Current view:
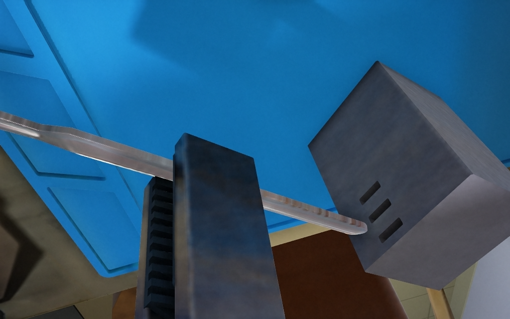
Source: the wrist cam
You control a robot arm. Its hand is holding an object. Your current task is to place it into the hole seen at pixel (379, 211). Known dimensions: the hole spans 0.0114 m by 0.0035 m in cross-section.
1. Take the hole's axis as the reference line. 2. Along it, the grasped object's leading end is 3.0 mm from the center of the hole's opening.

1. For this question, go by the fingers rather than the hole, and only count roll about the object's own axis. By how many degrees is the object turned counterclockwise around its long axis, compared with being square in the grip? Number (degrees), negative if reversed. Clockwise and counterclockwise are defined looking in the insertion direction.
-18
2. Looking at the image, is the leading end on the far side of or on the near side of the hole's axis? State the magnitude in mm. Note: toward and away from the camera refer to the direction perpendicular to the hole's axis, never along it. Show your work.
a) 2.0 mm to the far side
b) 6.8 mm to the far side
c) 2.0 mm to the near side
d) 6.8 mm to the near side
Leading end at (363, 231), hole at (379, 211)
Gap along the axis ≈ 3.0 mm
Pushed straight in, it lands at (368, 232)
Its miss has a component of 3.9 px to the far side
Scale that way ≈ 1.94 px/mm
Offset = 3.9 / 1.94 = 2.0 mm
Answer: a
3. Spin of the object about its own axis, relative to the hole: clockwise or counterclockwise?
Clockwise
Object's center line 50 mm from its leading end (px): (254, 197)
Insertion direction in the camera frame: [0.83, 0.30, 0.47]
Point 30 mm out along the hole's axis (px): (319, 189)
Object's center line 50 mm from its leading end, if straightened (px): (253, 197)
